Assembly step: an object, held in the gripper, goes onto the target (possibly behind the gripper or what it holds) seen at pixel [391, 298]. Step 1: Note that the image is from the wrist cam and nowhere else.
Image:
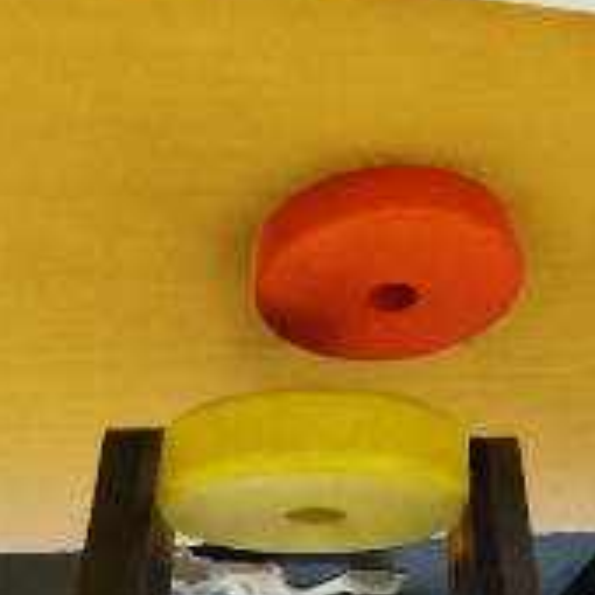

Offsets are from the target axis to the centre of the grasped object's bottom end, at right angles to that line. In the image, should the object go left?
No
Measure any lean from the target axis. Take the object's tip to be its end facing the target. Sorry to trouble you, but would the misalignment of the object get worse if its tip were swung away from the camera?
No
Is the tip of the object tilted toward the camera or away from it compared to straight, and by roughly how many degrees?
Toward the camera, 6.0°
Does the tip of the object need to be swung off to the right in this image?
No.
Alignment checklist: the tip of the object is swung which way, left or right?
right
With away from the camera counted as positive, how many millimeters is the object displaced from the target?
-3 mm
